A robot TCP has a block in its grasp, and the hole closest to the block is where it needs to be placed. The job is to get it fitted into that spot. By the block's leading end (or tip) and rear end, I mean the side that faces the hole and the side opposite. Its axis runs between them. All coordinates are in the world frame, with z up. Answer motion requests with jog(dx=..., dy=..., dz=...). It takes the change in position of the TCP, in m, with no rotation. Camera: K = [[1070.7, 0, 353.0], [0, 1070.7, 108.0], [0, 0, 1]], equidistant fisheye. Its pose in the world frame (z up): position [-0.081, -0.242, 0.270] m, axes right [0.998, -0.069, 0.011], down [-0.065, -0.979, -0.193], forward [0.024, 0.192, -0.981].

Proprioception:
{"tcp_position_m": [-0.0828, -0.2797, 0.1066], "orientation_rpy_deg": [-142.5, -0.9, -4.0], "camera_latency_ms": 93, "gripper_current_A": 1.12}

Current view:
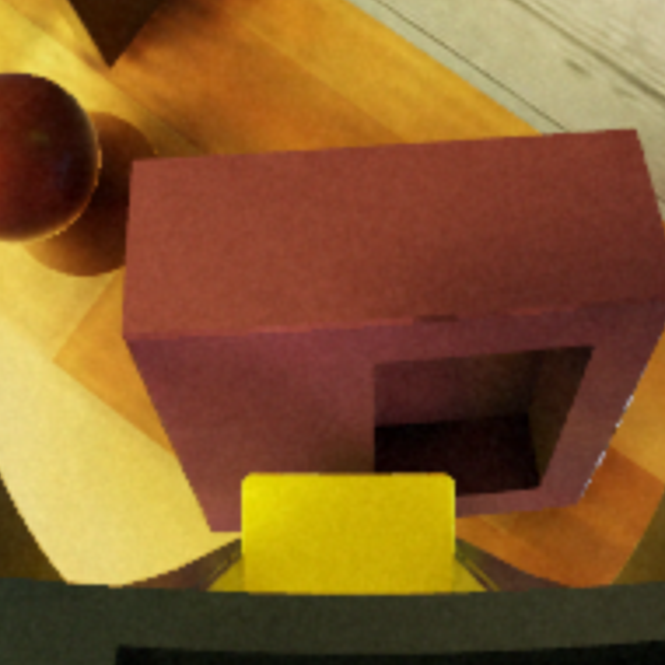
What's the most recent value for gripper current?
1.12 A
